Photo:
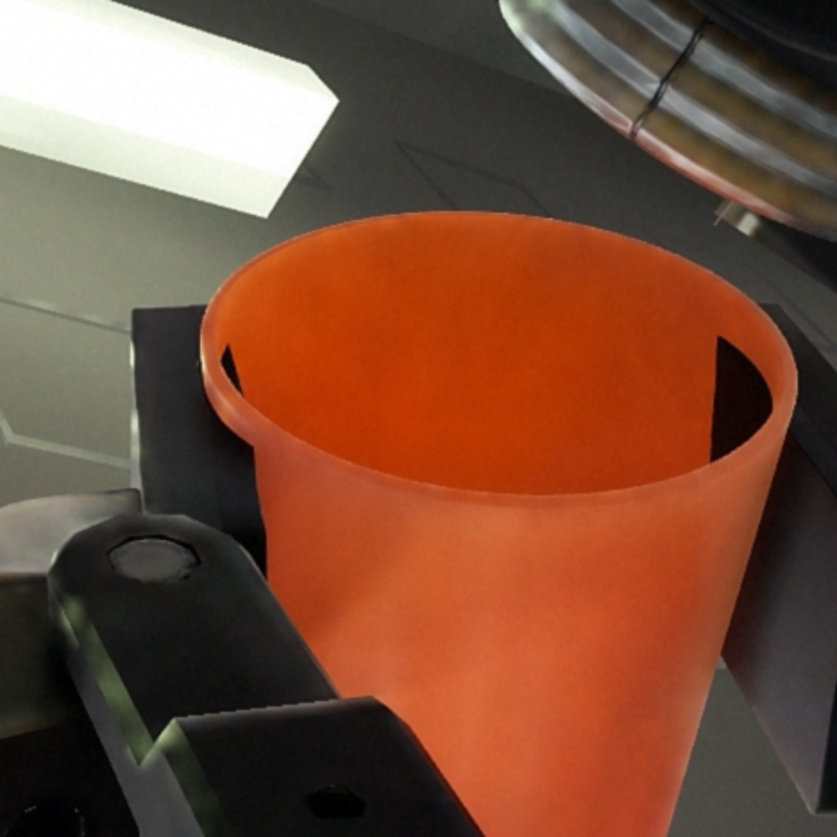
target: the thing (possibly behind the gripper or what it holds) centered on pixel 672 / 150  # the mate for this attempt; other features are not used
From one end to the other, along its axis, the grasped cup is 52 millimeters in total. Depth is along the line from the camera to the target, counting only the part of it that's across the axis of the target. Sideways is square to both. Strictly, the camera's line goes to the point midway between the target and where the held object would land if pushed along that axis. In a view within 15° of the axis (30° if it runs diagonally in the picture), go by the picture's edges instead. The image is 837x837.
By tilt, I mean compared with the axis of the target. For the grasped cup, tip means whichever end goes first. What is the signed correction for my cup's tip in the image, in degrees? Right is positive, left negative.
25°
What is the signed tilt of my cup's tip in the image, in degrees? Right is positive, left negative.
-25°
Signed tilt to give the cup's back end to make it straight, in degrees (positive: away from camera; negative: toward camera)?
-14°
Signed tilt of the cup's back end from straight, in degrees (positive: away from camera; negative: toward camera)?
+14°
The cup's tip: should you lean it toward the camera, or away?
away
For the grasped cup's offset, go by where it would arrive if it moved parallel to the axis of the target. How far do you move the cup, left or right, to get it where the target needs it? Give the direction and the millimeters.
2.8 mm right
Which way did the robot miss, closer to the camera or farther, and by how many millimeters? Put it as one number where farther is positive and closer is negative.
-3.8 mm
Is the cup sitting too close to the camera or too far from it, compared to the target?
Too close
